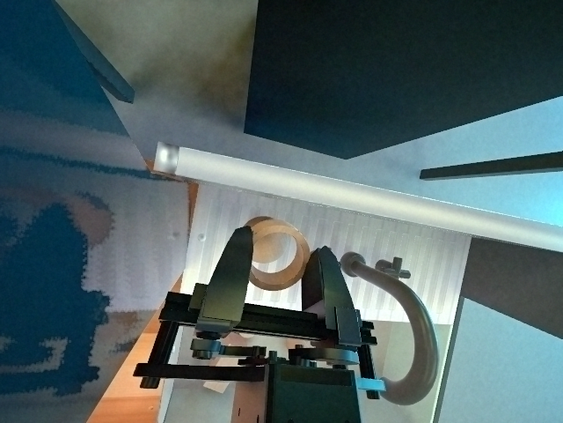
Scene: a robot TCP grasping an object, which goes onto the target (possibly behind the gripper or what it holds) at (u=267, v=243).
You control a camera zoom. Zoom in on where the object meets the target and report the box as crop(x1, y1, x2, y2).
crop(220, 190, 320, 290)
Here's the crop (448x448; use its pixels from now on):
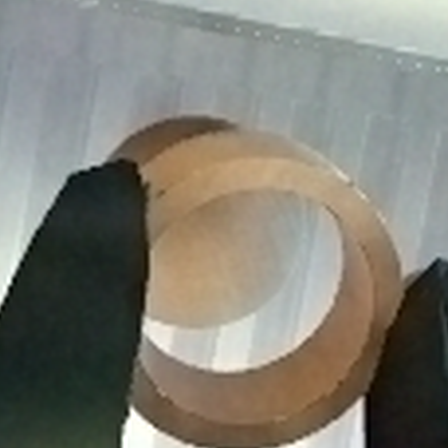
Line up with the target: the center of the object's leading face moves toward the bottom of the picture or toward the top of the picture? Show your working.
Leading end at x=235, y=267, target at x=214, y=241
Gap along the axis ≈ 28.1 mm
Pushed straight on, it lands at x=203, y=227
Its miss has a component of 14.0 px toward the top of the picture
Scale that way ≈ 5.74 px/mm
Offset = 14.0 / 5.74 = 2.4 mm
Answer: down
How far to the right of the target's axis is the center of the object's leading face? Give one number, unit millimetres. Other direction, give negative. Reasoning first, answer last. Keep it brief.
Leading end at x=235, y=267, target at x=214, y=241
Gap along the axis ≈ 28.1 mm
Pushed straight on, it lands at x=203, y=227
Its miss has a component of 10.9 px to the left
Scale that way ≈ 5.69 px/mm
Offset = 10.9 / 5.69 = 1.9 mm
Answer: -1.9
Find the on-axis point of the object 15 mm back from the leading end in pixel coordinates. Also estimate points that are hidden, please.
x=254, y=308
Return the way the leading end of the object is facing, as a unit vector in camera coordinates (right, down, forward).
[-0.20, -0.19, 0.96]
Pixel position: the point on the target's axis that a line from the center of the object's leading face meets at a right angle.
x=248, y=282
